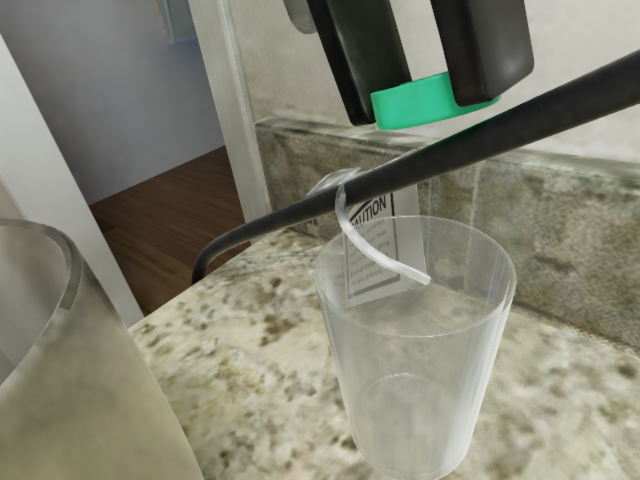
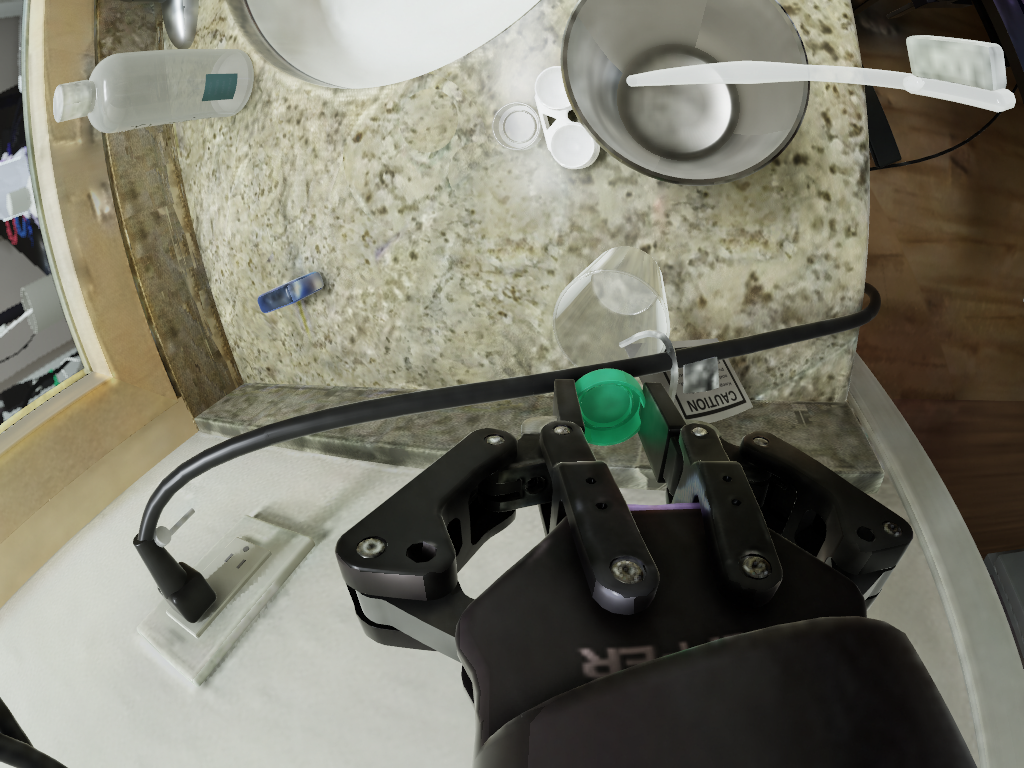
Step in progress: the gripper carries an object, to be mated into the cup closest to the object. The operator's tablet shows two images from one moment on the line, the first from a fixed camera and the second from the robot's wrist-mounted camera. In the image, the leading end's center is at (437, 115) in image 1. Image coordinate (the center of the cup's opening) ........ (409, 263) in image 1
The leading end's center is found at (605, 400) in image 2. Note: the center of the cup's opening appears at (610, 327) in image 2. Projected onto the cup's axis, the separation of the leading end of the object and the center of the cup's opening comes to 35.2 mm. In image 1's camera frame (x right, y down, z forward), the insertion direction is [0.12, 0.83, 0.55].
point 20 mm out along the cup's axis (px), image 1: (410, 198)
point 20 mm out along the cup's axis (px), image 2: (603, 345)
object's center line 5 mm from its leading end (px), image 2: (606, 408)
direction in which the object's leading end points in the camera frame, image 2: [0.05, -0.54, 0.84]
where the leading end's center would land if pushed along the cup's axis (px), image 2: (616, 362)
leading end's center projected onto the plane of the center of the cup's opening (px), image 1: (431, 232)

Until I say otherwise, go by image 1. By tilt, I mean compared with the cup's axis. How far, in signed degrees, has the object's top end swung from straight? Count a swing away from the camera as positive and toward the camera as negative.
+12°

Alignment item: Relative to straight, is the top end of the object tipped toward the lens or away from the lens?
The top end is tipped 12° away from the lens.

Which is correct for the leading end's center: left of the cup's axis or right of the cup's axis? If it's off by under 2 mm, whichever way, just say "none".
right

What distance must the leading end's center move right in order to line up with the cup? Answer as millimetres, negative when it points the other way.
-6

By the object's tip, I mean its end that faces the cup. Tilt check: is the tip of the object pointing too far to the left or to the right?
right

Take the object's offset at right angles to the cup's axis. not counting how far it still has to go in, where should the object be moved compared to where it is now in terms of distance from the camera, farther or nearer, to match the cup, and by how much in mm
nearer, 16 mm

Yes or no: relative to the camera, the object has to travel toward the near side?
Yes

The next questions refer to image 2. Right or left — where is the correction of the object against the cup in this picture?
Left

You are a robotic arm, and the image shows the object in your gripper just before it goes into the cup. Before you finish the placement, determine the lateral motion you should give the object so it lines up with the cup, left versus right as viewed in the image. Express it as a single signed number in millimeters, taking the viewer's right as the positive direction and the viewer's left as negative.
-7 mm
